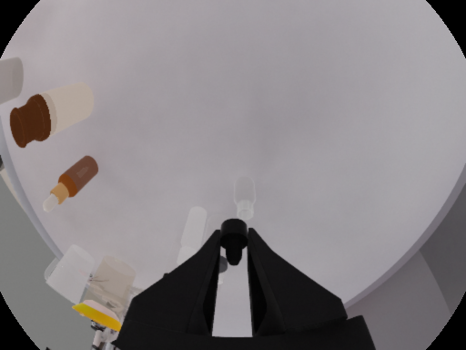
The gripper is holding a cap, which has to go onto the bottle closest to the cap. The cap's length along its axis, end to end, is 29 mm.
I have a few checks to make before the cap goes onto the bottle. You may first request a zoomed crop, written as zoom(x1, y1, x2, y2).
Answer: zoom(170, 180, 290, 300)
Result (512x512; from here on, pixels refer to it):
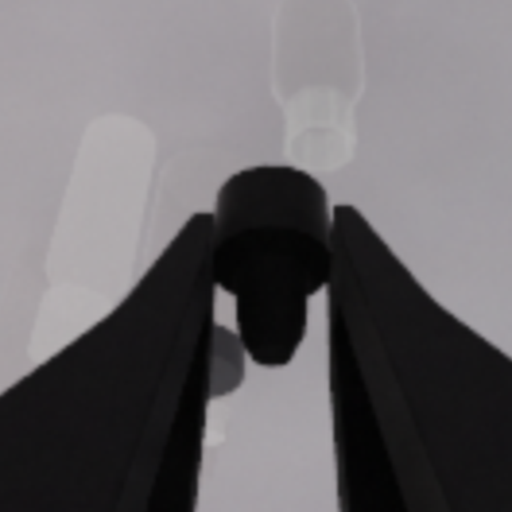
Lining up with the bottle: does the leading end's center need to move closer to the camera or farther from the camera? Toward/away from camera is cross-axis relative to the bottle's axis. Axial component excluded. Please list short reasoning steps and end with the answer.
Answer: Leading end at [271, 206], bottle at [319, 148]
Gap along the axis ≈ 21.6 mm
Pushed straight on, it lands at [275, 117]
Its miss has a component of 30.3 px closer to the camera
Scale that way ≈ 3.93 px/mm
Offset = 30.3 / 3.93 = 7.7 mm
Answer: farther
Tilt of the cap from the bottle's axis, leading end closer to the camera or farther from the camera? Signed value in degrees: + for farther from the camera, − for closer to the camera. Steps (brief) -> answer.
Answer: If it were straight, the cap would be seen about 48° from end-on
It's seen about 45° from end-on
Its rear end leans 48 - 45 = 3° closer to the camera, so its leading end points farther from the camera
Answer: 3
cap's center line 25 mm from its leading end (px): [269, 331]
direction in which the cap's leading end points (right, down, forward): [0.02, -0.48, 0.88]
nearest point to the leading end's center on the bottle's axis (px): [321, 236]
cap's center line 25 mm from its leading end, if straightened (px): [266, 337]
